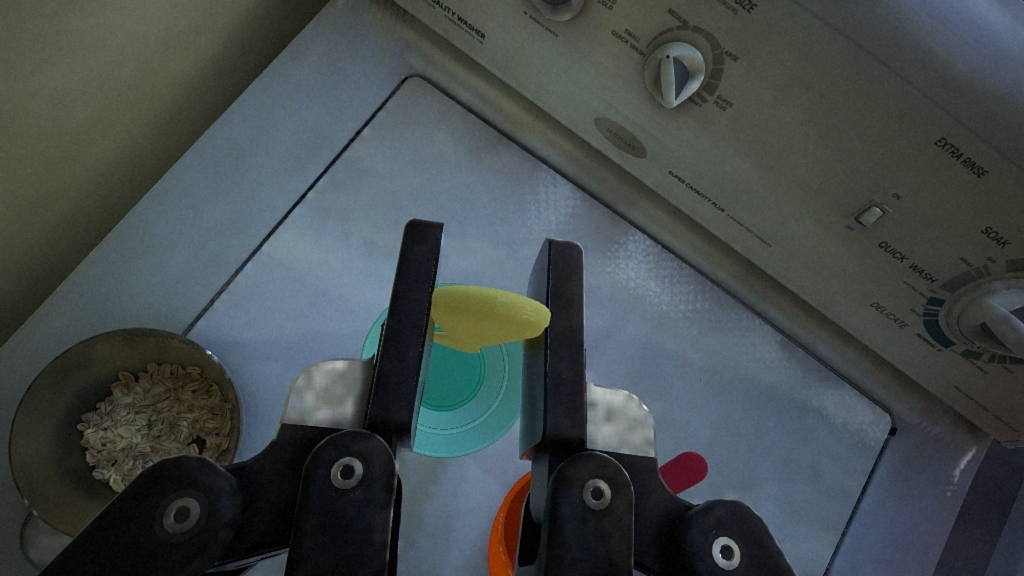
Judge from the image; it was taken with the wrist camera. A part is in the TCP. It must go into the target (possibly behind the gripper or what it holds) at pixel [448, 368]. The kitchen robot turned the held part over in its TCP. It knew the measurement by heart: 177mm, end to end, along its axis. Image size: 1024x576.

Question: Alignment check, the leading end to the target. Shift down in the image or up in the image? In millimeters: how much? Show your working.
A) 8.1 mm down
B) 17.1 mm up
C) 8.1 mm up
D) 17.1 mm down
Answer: Leading end at (466, 351), target at (448, 368)
Gap along the axis ≈ 5.5 mm
Pushed straight in, it lands at (466, 351)
Its miss has a component of 16.4 px up in the image
Scale that way ≈ 2.02 px/mm
Offset = 16.4 / 2.02 = 8.1 mm
=> A

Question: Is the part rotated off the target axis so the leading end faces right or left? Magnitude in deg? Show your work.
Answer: Leading end at (466, 351)
50 mm back along its center line: (472, 346)
If it were straight, that would be at (474, 346)
The difference has a component of 1.9 px left
At about 2.53 px/mm, that's 1.9 / 2.53 = 0.8 mm
Its rear end leans asin(0.8 / 50) = 1° that way, so its leading end points right
=> 1 degree right
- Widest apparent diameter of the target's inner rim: 171 px
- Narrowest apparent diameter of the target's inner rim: 166 px
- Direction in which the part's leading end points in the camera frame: [-0.13, 0.16, 0.98]
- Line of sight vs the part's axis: 3 degrees
